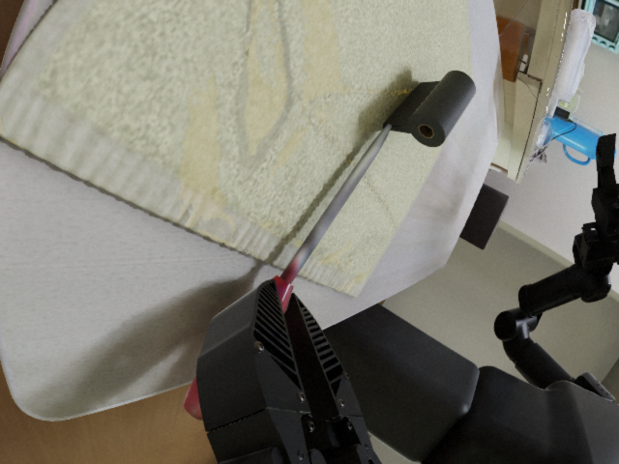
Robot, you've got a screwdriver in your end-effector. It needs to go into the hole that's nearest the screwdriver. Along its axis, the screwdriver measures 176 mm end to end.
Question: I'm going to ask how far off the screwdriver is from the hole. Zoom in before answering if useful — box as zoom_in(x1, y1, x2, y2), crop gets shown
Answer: zoom_in(320, 70, 460, 210)
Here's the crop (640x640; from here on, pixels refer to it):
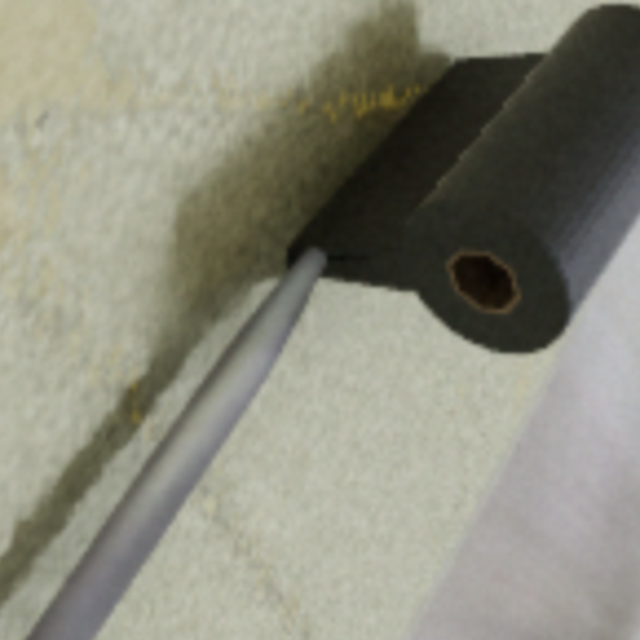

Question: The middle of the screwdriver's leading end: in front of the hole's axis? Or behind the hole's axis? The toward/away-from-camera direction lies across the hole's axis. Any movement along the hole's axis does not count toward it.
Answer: Behind

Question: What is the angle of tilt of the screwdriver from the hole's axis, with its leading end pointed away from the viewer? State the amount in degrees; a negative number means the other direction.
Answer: -5

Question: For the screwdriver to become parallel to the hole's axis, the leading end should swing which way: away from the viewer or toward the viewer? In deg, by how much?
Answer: 5° away

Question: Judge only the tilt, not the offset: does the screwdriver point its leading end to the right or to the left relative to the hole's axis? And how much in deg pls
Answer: 5° left

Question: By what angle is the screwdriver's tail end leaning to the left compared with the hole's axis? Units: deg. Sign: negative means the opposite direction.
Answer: -5
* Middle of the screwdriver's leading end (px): [318, 254]
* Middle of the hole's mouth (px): [483, 280]
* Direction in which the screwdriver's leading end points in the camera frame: [0.56, -0.81, 0.17]
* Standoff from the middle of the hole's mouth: 2 mm
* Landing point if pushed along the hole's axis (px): [328, 242]
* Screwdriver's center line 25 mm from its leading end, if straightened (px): [202, 386]
